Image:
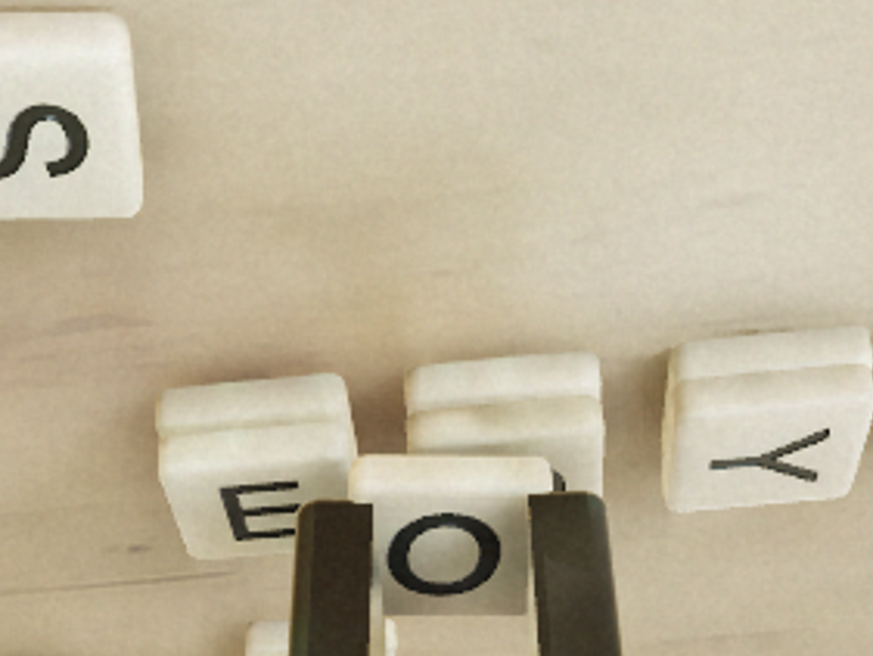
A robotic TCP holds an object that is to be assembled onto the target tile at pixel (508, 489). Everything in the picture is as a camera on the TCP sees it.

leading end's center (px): (444, 523)
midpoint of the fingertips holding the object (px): (449, 557)
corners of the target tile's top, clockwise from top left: (406, 449), (606, 429), (602, 527), (420, 544)
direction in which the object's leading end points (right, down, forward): [-0.01, -0.76, 0.64]
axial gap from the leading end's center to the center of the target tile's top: 5.2 mm
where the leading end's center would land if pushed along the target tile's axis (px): (440, 477)
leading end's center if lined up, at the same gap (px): (513, 535)
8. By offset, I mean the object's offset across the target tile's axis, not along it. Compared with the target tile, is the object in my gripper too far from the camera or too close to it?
It's too close to the camera.
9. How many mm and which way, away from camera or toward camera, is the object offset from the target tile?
3.6 mm toward the camera.
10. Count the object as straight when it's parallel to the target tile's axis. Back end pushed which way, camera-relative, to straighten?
Away from the camera.
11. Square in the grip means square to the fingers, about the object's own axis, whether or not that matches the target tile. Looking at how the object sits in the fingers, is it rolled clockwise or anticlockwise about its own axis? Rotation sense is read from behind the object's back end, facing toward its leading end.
clockwise
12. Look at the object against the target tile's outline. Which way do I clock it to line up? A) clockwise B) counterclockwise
B
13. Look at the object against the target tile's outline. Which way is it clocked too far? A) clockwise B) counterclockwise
A
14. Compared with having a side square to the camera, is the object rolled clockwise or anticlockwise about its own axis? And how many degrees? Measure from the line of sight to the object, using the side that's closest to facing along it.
7° clockwise
